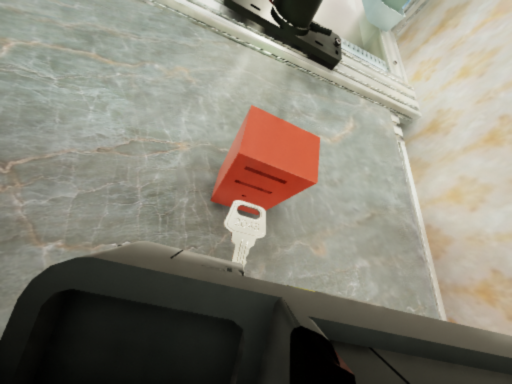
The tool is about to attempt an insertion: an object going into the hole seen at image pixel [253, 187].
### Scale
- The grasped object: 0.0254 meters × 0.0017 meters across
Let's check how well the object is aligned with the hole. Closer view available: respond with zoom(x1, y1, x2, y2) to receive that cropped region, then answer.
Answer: zoom(200, 110, 360, 270)
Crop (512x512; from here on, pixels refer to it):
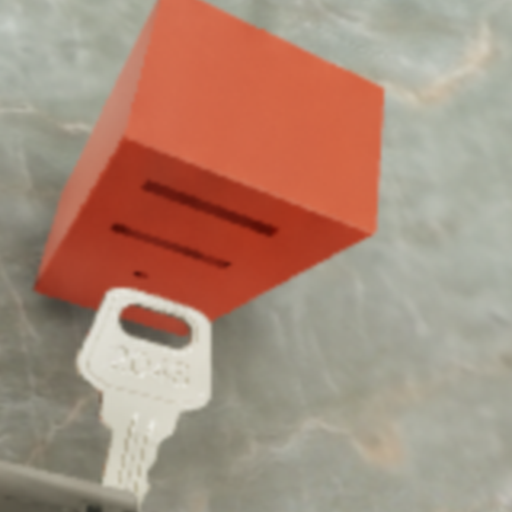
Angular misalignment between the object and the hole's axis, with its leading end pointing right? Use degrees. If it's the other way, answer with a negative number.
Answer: -0.1
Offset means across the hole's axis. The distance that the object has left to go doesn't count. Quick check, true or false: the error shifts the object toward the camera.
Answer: True
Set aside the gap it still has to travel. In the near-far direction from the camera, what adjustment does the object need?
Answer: Move it farther from the camera.
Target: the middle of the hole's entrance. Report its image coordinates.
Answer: x=171, y=246
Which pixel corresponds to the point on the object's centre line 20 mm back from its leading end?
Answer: x=139, y=406
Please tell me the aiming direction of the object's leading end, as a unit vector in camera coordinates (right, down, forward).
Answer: [0.18, -0.90, 0.40]
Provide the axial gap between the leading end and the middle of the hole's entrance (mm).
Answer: 17
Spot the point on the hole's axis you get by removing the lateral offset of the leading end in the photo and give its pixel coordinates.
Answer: x=156, y=320
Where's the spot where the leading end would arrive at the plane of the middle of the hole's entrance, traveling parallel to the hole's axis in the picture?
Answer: x=178, y=219
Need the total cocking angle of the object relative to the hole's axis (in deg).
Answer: 0.1
